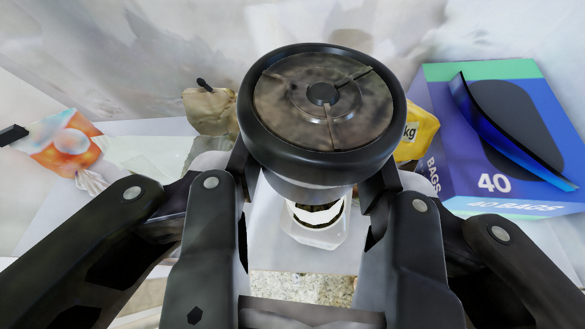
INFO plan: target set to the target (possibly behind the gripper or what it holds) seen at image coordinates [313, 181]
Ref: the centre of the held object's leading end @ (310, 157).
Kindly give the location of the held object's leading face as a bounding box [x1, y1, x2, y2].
[260, 119, 360, 205]
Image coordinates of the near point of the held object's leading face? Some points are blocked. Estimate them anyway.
(316, 205)
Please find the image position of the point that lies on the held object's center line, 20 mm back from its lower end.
(315, 130)
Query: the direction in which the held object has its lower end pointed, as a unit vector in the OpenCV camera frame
[-0.02, 0.48, 0.88]
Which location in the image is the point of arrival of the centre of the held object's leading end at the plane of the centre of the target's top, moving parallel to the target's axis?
(313, 182)
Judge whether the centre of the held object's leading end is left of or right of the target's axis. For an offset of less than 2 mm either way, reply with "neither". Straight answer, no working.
neither
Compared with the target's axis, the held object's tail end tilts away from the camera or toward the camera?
Away
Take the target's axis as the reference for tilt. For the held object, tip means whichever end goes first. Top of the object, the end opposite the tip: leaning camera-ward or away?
Away
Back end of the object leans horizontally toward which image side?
Right
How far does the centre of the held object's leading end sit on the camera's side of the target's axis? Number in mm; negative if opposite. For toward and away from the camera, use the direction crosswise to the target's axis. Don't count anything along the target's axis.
0.4
